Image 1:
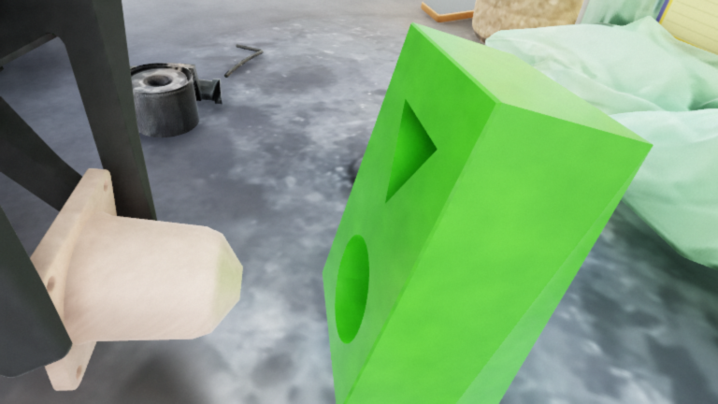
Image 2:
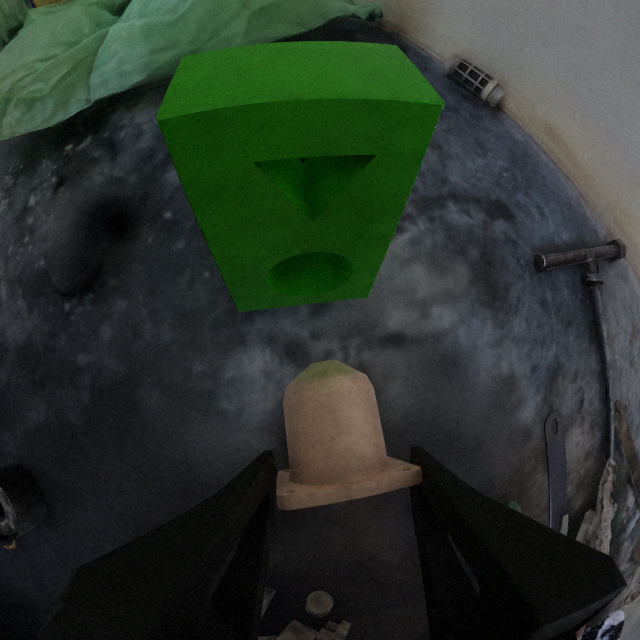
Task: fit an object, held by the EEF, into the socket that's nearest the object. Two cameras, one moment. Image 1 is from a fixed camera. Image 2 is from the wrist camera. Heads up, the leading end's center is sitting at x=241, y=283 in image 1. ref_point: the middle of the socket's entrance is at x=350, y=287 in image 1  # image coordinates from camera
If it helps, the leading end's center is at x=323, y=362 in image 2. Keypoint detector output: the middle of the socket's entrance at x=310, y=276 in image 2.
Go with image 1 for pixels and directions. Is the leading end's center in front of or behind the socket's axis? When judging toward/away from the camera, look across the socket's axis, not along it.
behind
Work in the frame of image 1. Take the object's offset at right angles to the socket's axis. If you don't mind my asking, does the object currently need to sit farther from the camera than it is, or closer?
closer
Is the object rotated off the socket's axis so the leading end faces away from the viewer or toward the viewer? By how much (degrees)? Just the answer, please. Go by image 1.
toward, 3°
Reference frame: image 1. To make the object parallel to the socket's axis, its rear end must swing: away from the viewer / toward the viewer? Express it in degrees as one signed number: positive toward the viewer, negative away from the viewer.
3
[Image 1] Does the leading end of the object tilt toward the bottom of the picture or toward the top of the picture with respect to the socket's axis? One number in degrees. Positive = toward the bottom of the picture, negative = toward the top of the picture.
-3
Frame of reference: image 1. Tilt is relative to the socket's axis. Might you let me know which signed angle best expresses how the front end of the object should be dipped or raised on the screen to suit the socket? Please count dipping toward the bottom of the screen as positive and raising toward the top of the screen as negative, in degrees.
+3°
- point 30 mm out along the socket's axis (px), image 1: x=249, y=276
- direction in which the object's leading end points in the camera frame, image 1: [0.96, 0.10, 0.25]
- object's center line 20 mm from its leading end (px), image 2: x=332, y=421
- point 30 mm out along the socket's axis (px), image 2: x=322, y=355
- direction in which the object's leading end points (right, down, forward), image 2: [-0.14, -0.95, 0.27]
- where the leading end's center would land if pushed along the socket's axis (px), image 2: x=311, y=280
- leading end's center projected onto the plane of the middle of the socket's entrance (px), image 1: x=347, y=294
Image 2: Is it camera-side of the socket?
No.
